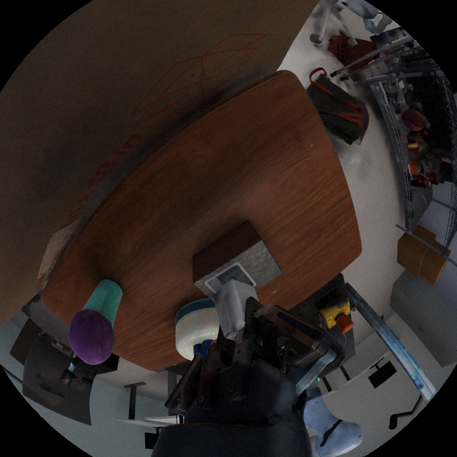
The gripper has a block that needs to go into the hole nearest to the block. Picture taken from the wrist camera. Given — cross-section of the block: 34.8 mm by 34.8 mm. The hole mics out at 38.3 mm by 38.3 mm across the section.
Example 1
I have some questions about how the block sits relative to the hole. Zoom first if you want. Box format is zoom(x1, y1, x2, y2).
zoom(180, 250, 280, 350)
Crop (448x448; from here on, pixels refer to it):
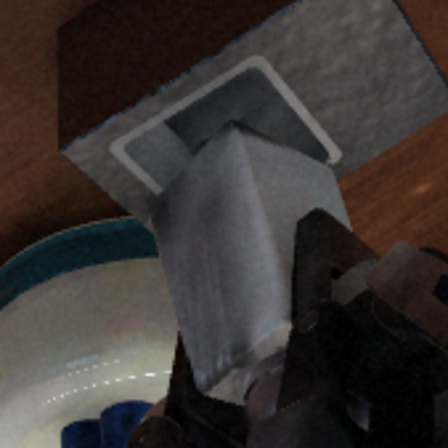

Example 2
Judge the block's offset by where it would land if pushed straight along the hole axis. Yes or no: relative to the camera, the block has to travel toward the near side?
Yes

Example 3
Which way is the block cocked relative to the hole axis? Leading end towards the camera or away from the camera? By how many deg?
1° away

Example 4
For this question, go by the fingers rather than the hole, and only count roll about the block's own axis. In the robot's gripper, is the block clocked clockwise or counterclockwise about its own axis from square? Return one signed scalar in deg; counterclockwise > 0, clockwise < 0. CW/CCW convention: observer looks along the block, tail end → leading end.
+6

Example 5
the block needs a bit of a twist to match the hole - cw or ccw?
cw

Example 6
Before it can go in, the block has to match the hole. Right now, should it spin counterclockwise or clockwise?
clockwise

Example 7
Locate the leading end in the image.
[240, 188]

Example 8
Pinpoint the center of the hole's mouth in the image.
[230, 153]

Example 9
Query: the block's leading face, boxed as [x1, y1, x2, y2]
[144, 114, 334, 250]

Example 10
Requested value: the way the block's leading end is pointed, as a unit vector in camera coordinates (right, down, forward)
[-0.17, -0.40, 0.90]

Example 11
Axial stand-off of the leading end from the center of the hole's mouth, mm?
0.8 mm

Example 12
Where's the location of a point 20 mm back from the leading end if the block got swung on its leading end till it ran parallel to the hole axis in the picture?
[256, 246]

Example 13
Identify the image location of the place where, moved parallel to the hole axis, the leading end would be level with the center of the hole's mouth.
[239, 185]
